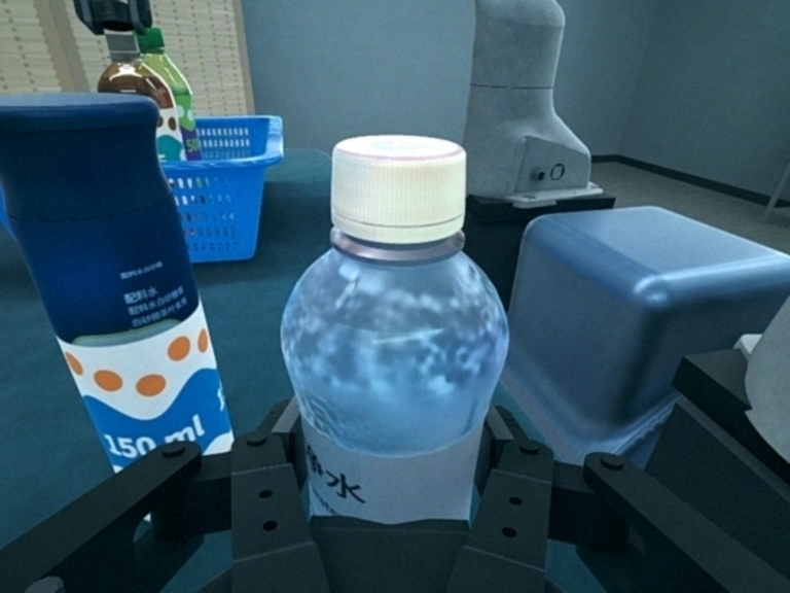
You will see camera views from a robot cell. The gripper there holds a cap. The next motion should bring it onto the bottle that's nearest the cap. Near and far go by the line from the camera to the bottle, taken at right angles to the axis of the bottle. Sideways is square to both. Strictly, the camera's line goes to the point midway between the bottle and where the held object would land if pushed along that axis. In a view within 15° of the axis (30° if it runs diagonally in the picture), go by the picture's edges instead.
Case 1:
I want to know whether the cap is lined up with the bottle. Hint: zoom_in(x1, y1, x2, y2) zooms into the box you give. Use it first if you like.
zoom_in(70, 0, 180, 110)
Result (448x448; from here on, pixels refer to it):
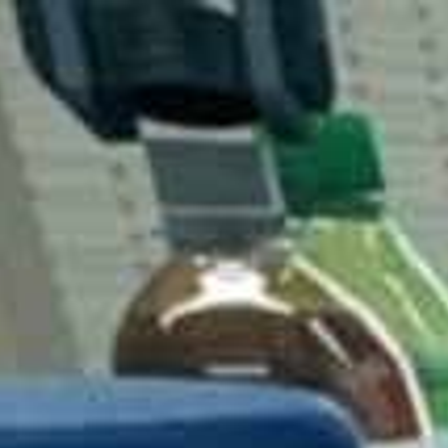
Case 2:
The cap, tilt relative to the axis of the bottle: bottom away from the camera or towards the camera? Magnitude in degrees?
Towards, 15.3 degrees
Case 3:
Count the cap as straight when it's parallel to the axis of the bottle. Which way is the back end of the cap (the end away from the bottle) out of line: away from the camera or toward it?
Away from the camera
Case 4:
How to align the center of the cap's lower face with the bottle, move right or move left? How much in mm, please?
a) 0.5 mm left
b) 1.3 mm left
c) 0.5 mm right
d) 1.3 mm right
d
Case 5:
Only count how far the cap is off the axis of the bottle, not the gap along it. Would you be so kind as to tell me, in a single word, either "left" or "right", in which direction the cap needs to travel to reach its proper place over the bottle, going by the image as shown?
right
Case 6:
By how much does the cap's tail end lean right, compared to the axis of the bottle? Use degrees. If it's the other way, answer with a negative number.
2.0
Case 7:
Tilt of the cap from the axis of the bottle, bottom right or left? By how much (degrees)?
Left, 2.0 degrees
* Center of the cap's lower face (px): (190, 106)
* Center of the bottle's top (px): (206, 141)
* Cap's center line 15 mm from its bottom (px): (174, 27)
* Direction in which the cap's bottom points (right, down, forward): [0.07, 0.96, 0.26]
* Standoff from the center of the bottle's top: 6.3 mm
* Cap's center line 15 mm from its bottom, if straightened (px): (170, 23)
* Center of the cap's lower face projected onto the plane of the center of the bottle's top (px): (199, 140)
